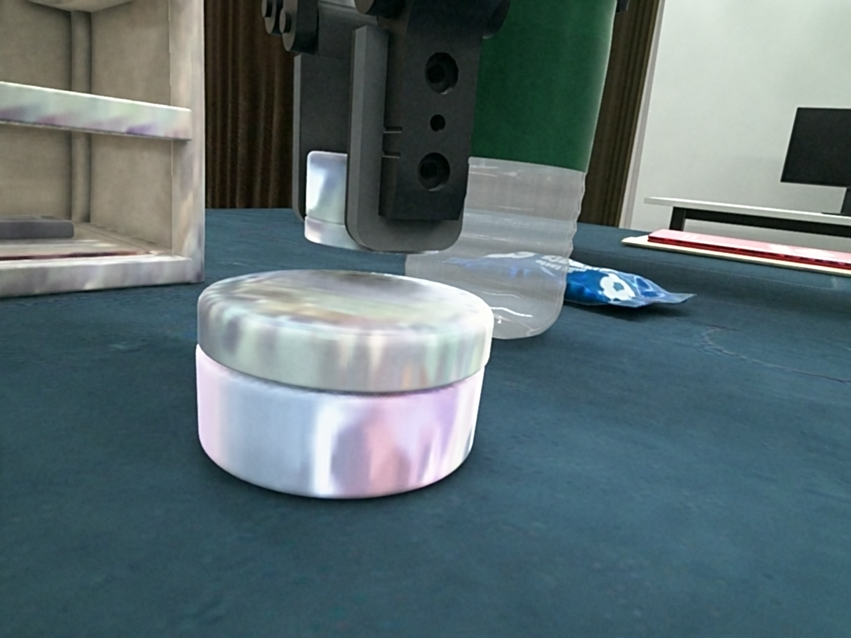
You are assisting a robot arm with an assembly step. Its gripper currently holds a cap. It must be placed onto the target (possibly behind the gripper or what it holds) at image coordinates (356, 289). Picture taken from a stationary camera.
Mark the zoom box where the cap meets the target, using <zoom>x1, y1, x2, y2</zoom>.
<zoom>110, 60, 580, 530</zoom>
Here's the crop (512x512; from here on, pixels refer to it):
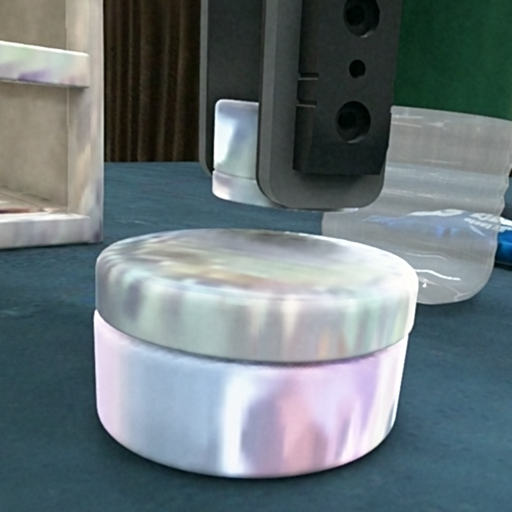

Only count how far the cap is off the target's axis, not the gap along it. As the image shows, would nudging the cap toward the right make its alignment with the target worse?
Yes

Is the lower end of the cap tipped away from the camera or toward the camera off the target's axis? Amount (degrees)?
0 degrees

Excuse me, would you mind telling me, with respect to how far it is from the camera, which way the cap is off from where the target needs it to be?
Too far from the camera

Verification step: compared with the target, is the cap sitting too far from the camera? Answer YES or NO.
YES
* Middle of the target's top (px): (268, 250)
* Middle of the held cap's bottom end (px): (286, 203)
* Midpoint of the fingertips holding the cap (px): (282, 156)
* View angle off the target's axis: 78 degrees
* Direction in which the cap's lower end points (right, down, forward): [-0.09, 0.96, 0.25]
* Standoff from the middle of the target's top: 7.8 mm
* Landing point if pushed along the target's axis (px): (283, 241)
